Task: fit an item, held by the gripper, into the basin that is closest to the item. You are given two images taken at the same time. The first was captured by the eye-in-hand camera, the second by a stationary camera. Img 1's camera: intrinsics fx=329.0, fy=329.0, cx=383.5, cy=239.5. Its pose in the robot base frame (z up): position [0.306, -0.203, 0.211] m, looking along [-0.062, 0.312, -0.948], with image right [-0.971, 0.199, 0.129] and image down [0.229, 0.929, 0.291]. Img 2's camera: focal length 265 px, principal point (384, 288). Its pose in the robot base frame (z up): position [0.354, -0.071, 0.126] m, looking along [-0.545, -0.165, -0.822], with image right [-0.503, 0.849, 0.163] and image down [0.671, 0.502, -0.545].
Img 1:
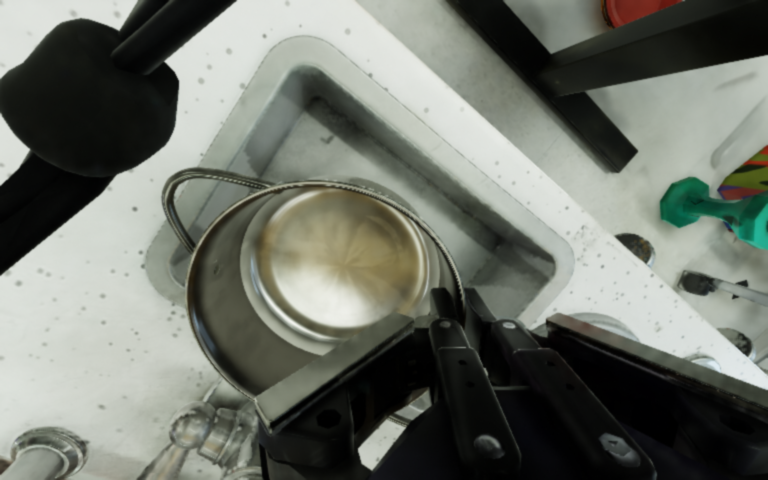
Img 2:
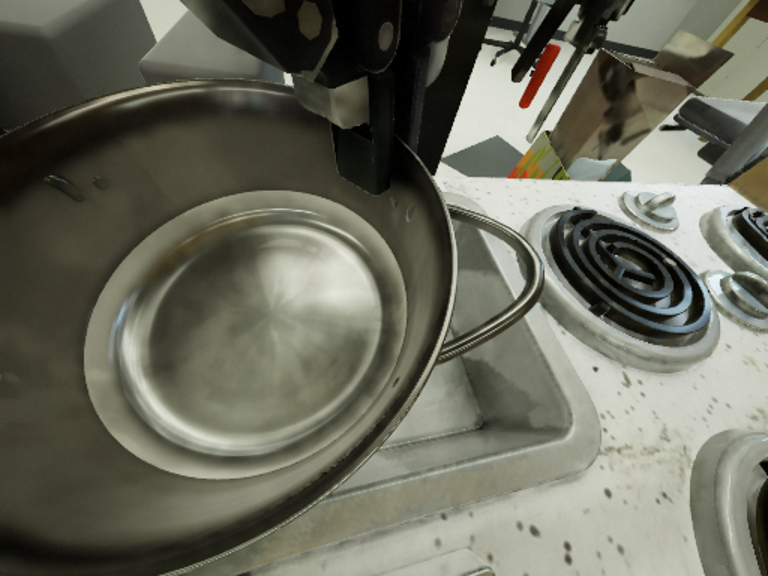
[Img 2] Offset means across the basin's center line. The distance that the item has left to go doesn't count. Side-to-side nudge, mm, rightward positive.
25 mm
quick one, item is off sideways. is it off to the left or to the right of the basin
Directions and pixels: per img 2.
to the left
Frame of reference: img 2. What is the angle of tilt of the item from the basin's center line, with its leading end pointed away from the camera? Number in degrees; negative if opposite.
6
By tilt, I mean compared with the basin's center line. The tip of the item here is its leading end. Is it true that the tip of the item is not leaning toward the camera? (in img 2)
Yes
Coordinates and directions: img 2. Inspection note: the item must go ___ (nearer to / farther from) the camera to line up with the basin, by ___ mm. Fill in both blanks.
Farther from, 4 mm
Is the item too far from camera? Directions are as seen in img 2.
No
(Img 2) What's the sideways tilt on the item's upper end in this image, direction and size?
Left, 6°
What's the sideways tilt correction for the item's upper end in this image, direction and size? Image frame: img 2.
Right, 6°
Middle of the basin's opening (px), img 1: (378, 269)
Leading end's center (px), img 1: (343, 265)
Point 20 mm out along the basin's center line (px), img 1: (381, 281)
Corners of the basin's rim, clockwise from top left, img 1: (299, 51), (564, 264), (431, 416), (160, 275)
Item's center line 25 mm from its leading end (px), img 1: (337, 283)
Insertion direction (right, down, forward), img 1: [-0.13, -0.29, 0.95]
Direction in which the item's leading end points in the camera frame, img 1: [0.02, -0.34, 0.94]
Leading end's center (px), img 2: (271, 314)
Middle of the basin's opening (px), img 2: (324, 306)
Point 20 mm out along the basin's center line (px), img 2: (324, 284)
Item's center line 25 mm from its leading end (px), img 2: (252, 291)
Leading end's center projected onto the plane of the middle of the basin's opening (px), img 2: (275, 324)
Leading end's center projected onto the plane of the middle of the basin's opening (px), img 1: (342, 259)
